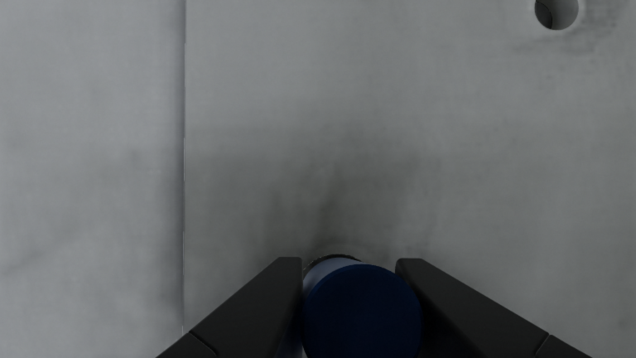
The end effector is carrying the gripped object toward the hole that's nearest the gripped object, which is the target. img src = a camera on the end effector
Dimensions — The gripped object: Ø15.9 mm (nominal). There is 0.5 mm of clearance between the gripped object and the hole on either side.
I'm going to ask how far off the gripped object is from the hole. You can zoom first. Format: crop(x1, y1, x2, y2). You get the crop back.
crop(270, 198, 430, 358)
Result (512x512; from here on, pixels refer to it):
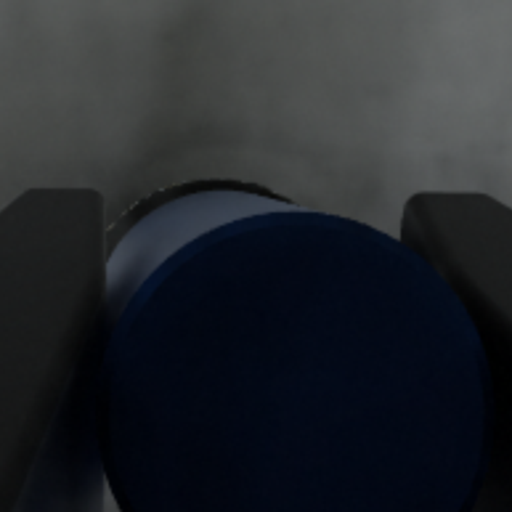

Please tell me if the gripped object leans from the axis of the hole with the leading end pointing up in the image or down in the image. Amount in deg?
down, 7°

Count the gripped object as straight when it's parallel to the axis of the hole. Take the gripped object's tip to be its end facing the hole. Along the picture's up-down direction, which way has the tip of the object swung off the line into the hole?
Downward

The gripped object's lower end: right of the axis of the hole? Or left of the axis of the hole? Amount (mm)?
right, 0.3 mm

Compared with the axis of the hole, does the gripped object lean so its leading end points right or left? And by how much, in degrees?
right, 1°
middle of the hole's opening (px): (215, 316)
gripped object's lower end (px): (222, 319)
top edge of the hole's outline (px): (215, 179)
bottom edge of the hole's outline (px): (215, 452)
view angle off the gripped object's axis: 6°

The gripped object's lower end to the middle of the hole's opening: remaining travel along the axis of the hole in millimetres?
Unclear when looking along the axis: roughly 0 to 14 mm. A look from the side would help.
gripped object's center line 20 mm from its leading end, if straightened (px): (251, 395)
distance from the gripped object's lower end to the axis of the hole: 0.4 mm
